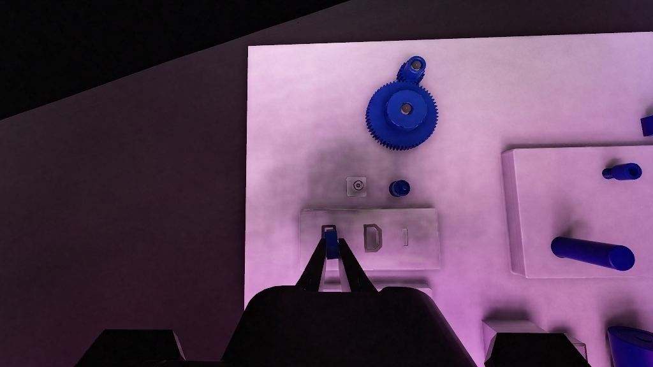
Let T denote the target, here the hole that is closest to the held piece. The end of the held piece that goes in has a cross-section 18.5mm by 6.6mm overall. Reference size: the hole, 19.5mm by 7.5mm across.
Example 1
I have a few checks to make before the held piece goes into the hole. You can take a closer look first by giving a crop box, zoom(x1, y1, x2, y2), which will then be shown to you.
zoom(290, 190, 390, 290)
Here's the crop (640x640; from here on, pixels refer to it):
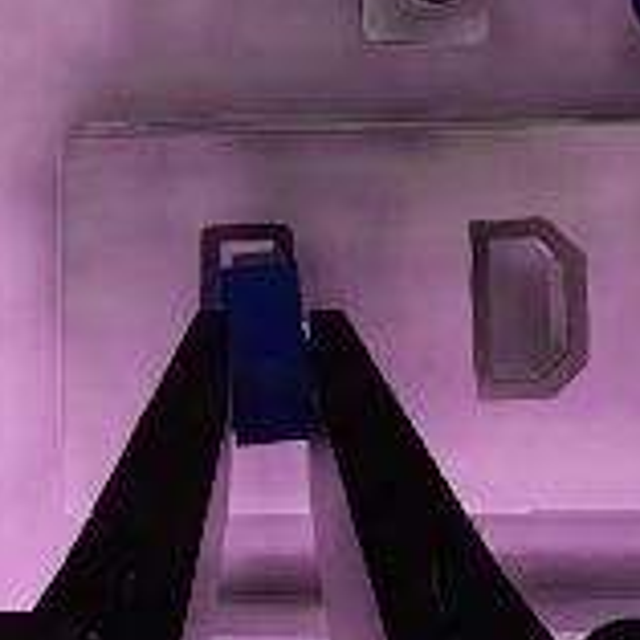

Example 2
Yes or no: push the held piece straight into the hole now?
No. Swing the held piece's back end 9° toward the top of the picture, pivoting on its leading end. Turn it 6° clockwise, as seen from its back end. Move the held piece 2.2 mm to the left. Then slide it straight in.

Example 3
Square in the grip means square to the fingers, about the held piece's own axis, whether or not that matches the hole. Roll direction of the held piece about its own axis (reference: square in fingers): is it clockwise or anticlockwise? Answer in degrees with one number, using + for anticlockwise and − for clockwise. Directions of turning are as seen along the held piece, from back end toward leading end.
7

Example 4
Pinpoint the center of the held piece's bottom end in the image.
x=264, y=320

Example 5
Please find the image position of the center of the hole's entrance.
x=248, y=316

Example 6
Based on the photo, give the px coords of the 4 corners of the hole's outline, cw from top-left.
x=218, y=241, x=275, y=241, x=277, y=390, x=220, y=391

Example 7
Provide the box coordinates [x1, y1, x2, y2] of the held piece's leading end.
[230, 247, 298, 393]

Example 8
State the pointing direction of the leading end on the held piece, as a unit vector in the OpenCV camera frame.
[-0.01, -0.08, 1.00]

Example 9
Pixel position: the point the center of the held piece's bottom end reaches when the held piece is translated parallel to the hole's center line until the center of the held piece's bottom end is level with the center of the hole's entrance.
x=264, y=313
